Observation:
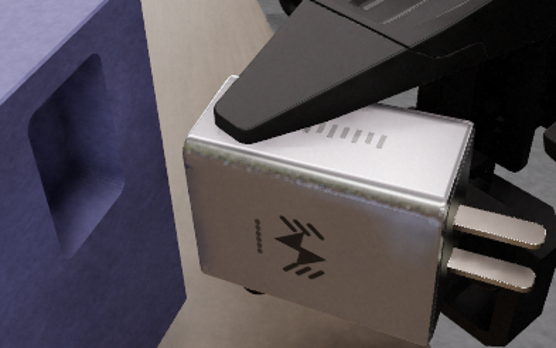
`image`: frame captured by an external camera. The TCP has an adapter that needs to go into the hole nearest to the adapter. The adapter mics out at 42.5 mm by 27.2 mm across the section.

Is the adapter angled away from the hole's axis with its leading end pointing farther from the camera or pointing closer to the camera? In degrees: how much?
0°
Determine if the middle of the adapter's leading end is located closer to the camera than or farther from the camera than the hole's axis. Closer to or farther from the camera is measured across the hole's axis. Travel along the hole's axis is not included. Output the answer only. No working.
farther
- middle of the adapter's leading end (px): [216, 175]
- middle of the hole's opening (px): [81, 158]
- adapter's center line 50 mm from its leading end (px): [442, 235]
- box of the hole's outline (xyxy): [24, 46, 126, 265]
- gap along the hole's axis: 27.7 mm
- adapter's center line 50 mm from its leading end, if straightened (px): [441, 238]
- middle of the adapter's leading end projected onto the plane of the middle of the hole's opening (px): [113, 147]
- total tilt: 1°
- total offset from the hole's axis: 14.1 mm
